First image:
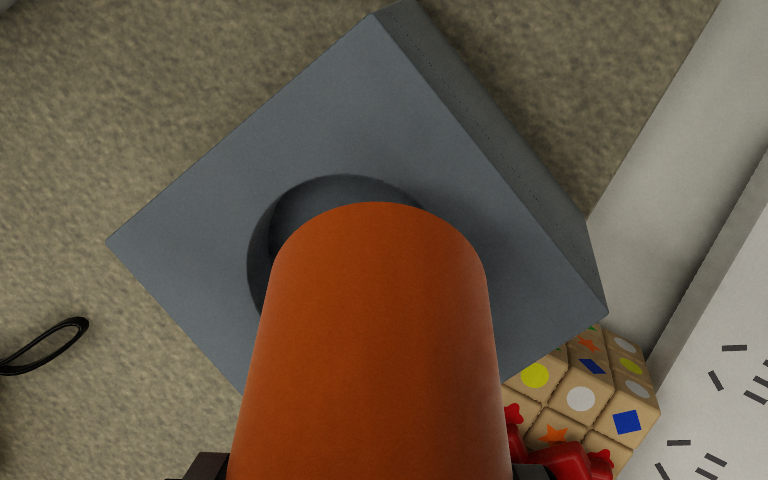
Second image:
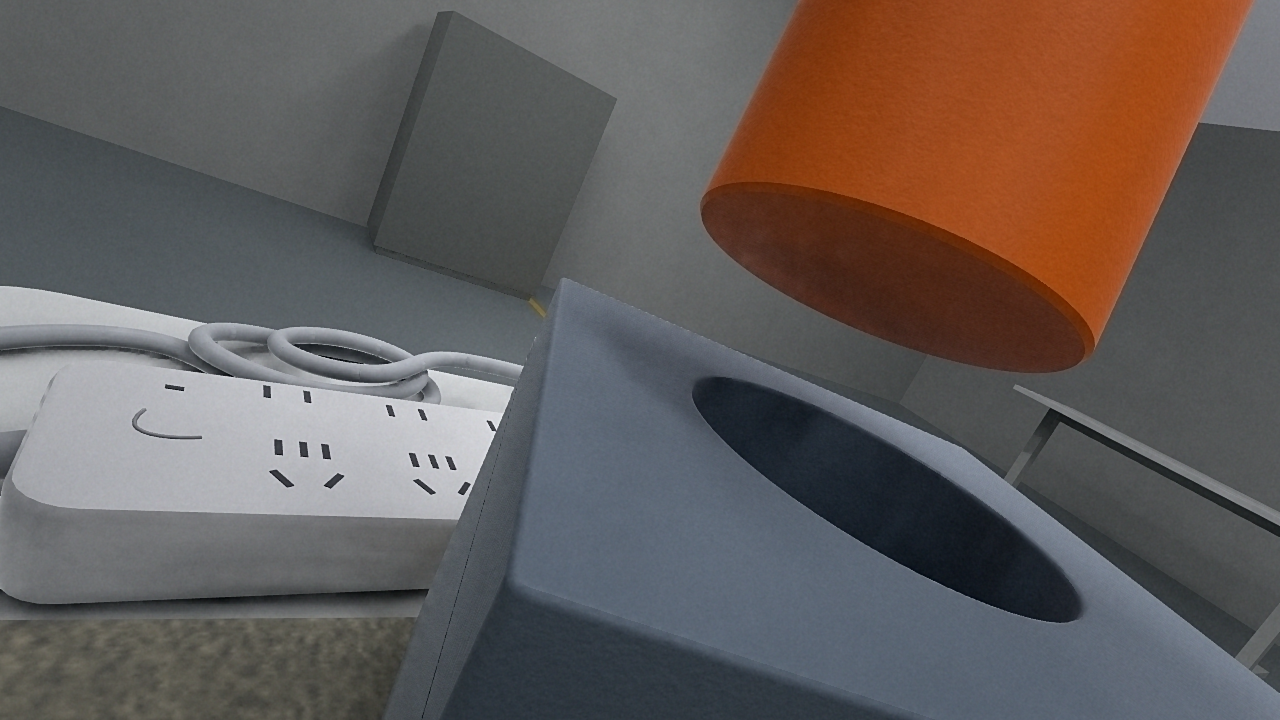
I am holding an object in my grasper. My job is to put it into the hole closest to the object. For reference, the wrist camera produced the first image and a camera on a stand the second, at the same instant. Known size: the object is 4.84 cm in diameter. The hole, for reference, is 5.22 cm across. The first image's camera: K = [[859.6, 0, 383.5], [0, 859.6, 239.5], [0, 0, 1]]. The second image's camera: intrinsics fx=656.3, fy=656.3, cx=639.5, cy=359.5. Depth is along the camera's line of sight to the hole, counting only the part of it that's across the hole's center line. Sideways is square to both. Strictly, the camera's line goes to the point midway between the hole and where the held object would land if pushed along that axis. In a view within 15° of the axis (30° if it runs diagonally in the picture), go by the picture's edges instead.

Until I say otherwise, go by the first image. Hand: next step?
Tilt the object's tail end 12.0° left and 11.0° toward the camera, pivoting on its leading end. Shift the object 8 mm left and 9 mm away from the camera. Then push it straight in.
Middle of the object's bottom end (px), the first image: (378, 293)
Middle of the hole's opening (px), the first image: (348, 277)
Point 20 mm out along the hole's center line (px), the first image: (333, 308)
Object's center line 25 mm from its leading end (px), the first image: (374, 368)
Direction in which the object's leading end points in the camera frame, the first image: [0.02, -0.55, 0.84]
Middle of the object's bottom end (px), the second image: (871, 290)
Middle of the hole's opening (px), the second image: (872, 474)
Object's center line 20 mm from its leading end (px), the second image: (938, 149)
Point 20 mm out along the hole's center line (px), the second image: (951, 340)
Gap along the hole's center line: 21 mm
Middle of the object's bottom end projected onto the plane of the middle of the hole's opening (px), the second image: (792, 435)
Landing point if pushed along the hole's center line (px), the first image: (390, 260)
